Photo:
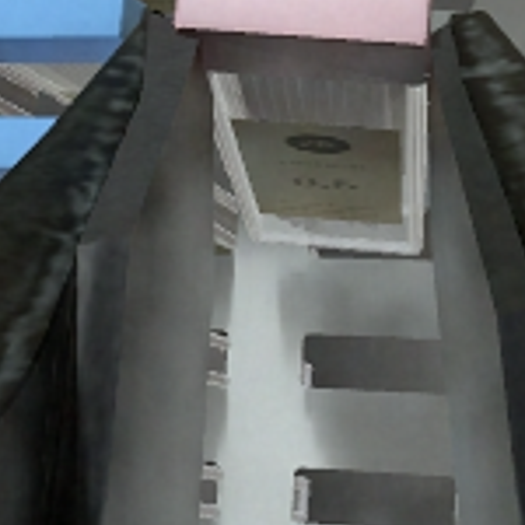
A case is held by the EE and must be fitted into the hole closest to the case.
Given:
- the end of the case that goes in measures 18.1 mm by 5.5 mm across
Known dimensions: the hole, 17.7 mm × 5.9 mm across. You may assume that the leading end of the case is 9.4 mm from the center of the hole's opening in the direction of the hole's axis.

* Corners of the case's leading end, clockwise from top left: [255, 193], [424, 206], [421, 256], [250, 242]
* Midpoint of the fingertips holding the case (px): [307, 3]
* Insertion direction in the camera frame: [0.30, 0.31, 0.90]
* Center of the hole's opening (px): [386, 233]
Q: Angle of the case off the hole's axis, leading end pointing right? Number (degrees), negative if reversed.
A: -13
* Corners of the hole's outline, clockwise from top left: [310, 204], [467, 208], [465, 262], [307, 258]
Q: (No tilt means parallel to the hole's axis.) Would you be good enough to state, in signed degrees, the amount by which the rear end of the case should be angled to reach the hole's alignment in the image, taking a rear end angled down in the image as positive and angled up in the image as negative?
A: +2°
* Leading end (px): [337, 224]
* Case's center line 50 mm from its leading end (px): [316, 93]
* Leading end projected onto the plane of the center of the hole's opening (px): [359, 238]
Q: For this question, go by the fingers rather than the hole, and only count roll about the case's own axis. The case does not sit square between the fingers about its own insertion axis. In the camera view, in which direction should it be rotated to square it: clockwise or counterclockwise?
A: Counterclockwise
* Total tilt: 13 degrees
